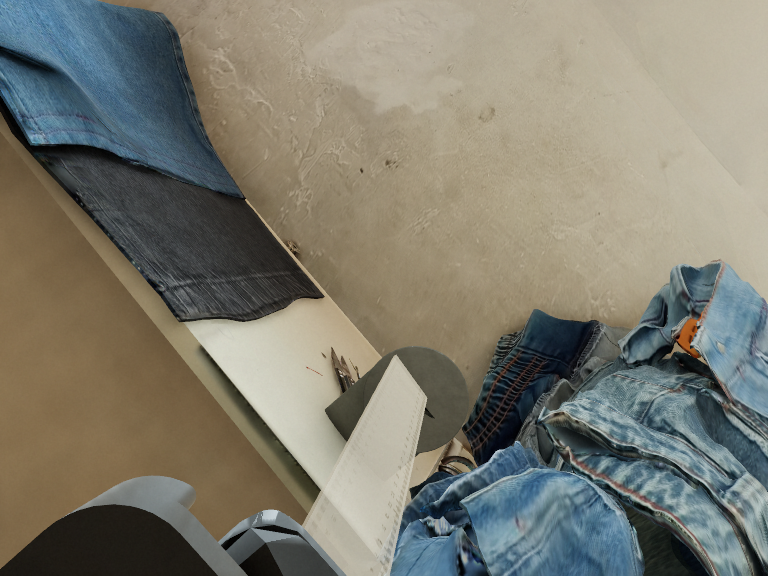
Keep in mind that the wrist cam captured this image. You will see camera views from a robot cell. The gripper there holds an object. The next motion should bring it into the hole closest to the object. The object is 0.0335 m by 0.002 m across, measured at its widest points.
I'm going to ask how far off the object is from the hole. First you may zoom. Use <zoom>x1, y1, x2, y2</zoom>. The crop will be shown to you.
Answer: <zoom>320, 320, 450, 450</zoom>
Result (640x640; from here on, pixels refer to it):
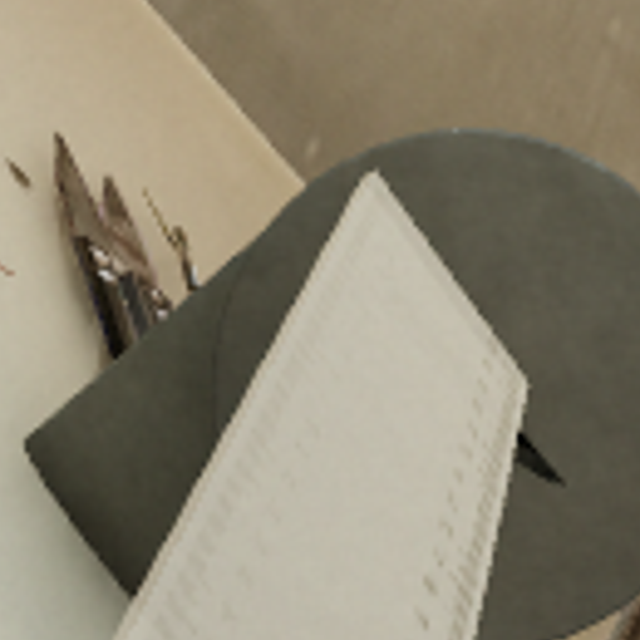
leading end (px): [445, 280]
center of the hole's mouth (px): [470, 390]
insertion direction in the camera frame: [0.04, 0.08, 1.00]

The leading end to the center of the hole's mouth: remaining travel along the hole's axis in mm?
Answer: Can't tell exactly when looking along the axis: roughly 0 to 32 mm. A side view would settle it.
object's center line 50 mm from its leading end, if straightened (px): [444, 300]
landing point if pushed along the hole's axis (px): [445, 275]

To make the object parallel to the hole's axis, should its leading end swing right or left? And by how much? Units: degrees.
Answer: left, 4 degrees

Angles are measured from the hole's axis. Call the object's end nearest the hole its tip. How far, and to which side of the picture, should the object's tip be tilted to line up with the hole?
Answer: 4° to the left

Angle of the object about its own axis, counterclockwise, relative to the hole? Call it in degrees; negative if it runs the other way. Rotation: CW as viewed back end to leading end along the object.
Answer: -5

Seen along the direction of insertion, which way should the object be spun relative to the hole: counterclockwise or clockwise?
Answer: It should be spun counterclockwise.

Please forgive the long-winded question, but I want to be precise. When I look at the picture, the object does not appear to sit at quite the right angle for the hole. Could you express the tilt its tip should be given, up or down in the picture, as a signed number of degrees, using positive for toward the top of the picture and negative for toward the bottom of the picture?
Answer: -10°

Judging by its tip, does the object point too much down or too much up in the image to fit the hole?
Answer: up

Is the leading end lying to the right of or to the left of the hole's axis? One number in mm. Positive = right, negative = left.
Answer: -3

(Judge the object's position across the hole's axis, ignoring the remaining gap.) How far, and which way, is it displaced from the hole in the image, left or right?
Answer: 3 mm left

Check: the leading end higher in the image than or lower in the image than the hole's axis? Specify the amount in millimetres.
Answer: higher, 15 mm
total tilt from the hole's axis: 11 degrees
